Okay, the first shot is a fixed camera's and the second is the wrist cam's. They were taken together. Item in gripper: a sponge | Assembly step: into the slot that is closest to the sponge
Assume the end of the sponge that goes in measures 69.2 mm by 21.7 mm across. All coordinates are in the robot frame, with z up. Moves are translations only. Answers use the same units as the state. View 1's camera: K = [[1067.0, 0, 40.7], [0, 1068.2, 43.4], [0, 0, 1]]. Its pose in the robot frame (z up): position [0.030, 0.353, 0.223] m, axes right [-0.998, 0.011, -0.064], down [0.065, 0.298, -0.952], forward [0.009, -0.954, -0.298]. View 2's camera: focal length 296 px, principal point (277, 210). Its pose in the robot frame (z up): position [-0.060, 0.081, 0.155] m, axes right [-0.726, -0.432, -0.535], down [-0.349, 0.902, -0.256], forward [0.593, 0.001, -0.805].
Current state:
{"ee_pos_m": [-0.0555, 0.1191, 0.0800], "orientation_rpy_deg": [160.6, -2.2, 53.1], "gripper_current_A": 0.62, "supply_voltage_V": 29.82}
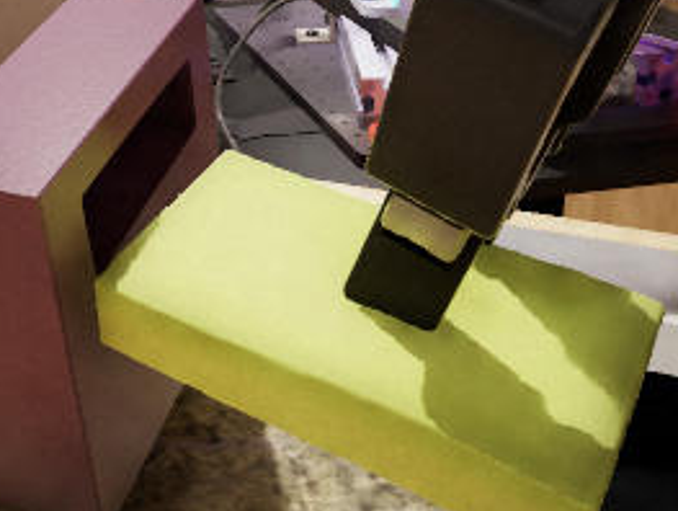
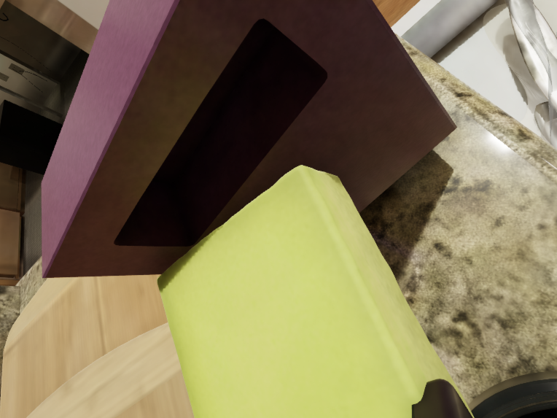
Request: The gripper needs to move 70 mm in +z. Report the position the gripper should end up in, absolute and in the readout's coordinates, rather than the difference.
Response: [-0.0555, 0.1191, 0.1500]
